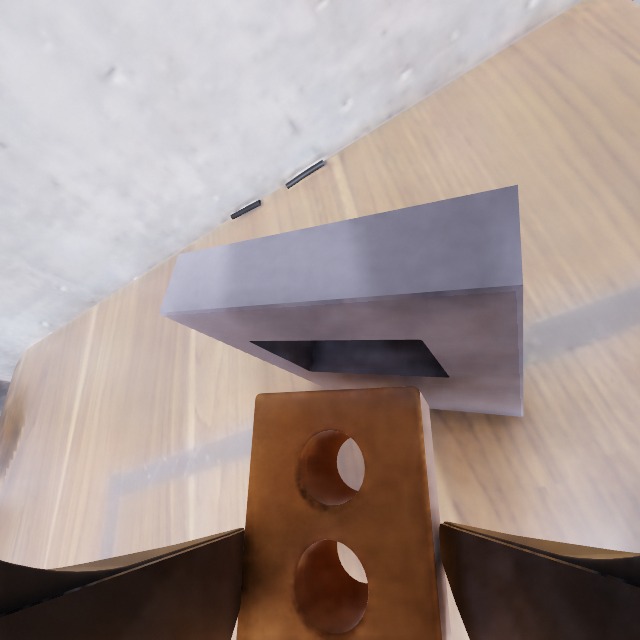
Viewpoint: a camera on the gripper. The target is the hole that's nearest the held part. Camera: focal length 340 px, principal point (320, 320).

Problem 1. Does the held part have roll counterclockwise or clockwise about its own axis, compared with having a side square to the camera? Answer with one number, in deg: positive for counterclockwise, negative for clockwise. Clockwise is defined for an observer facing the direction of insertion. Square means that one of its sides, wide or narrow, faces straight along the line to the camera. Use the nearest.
+16
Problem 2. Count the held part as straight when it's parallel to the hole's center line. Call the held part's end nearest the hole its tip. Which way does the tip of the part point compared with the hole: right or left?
Left
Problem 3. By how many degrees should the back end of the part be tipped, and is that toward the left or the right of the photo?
8°, toward the left.
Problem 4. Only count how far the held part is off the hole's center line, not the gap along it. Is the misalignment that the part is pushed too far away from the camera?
Yes
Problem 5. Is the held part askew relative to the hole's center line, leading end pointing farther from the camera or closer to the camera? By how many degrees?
0°
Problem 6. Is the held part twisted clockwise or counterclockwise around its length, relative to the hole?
clockwise
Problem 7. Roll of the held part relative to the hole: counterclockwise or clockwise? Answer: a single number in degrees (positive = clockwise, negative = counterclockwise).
+8
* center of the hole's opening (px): (351, 359)
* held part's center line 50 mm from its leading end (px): (349, 561)
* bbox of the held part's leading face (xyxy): [254, 385, 428, 406]
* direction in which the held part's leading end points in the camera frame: [0.01, -0.94, 0.35]
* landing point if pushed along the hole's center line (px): (350, 370)
